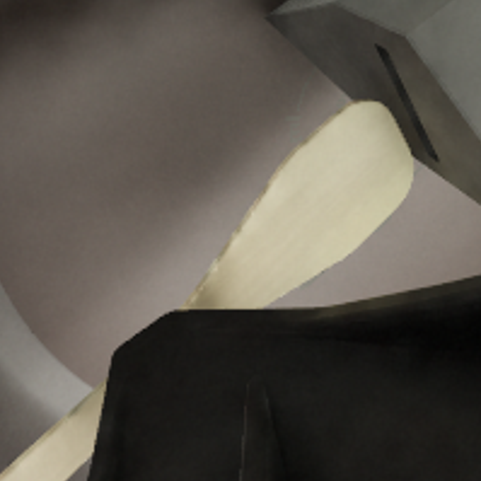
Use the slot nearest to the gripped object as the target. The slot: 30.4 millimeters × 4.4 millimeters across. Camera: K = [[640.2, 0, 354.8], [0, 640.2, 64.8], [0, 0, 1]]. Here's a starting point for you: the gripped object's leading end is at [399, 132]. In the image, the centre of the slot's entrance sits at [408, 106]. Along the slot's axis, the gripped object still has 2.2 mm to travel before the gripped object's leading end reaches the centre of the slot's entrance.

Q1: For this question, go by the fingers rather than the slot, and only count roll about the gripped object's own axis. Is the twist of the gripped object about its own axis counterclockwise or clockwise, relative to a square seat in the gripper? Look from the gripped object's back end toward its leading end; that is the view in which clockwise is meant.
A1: Clockwise
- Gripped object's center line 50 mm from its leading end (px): [209, 311]
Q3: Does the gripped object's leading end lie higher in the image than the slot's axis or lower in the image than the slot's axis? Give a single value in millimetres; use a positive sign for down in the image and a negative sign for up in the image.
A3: 2.9
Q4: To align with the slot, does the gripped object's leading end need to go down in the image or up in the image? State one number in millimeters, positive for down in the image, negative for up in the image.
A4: -2.9
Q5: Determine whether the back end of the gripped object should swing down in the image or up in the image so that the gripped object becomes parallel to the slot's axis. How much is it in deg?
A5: Up, 4°
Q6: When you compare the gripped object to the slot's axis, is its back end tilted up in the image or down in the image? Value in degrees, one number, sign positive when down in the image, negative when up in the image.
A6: 4
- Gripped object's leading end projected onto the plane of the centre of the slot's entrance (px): [407, 126]
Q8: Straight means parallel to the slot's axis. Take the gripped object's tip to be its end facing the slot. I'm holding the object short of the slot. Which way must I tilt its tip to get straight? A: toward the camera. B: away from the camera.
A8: A
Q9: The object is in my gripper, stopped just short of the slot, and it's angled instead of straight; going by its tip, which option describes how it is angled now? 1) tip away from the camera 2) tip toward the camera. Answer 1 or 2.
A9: 1
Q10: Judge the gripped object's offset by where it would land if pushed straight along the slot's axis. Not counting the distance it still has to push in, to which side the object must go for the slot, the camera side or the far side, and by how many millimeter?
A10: To the camera side, 9.7 mm.
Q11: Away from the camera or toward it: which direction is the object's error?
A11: Away from the camera.
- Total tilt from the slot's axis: 7°
